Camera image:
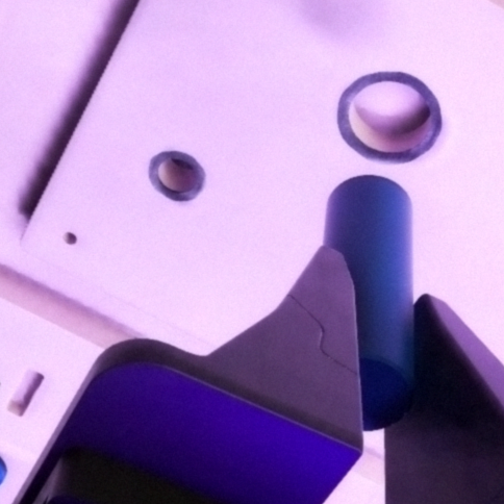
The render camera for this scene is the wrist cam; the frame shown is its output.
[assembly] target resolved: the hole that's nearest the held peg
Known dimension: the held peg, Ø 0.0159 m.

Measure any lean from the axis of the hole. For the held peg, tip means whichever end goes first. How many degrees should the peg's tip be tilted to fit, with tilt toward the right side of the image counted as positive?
5°
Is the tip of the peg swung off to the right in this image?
No.
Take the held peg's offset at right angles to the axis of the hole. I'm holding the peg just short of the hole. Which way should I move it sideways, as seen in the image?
Right.
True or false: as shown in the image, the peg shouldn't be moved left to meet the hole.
True
